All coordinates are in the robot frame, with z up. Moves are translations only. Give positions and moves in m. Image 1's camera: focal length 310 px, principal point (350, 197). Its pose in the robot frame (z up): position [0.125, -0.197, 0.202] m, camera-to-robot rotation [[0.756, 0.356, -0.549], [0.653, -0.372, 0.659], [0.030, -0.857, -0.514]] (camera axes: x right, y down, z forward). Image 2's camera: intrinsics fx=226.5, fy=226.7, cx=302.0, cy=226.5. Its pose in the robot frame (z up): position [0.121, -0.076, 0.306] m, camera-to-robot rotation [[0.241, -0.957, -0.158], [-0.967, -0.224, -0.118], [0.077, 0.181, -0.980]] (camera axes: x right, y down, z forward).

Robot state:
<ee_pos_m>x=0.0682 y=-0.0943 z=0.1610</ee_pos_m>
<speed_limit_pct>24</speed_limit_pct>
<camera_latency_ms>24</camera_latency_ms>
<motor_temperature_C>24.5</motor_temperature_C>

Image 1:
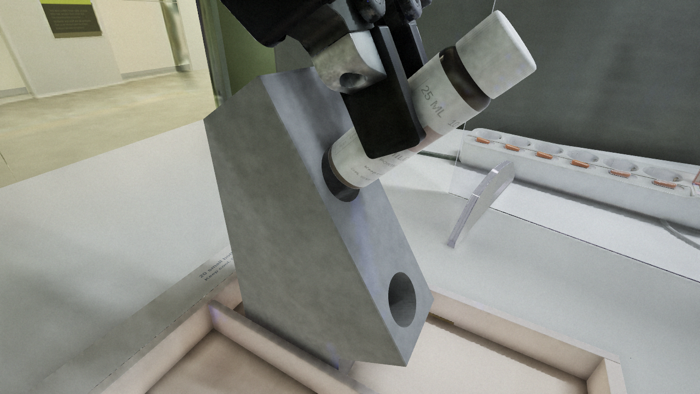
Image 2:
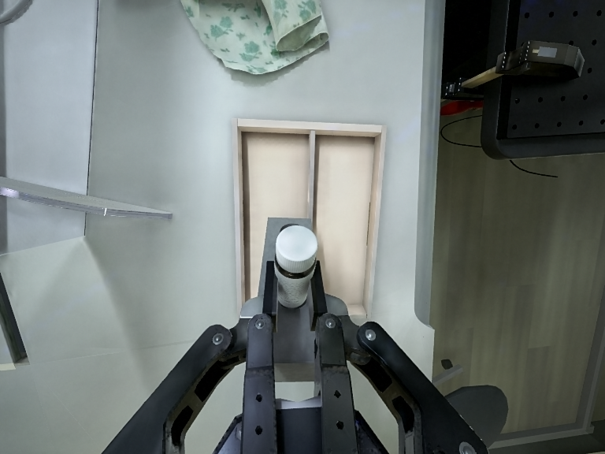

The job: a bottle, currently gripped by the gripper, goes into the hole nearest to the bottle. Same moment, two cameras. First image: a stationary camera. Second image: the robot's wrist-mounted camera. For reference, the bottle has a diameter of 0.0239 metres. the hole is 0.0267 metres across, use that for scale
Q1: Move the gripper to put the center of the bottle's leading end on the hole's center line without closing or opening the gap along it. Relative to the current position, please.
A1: x=0.0012 y=-0.0005 z=-0.0016
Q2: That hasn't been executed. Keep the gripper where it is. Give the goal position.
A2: x=0.0682 y=-0.0943 z=0.1610
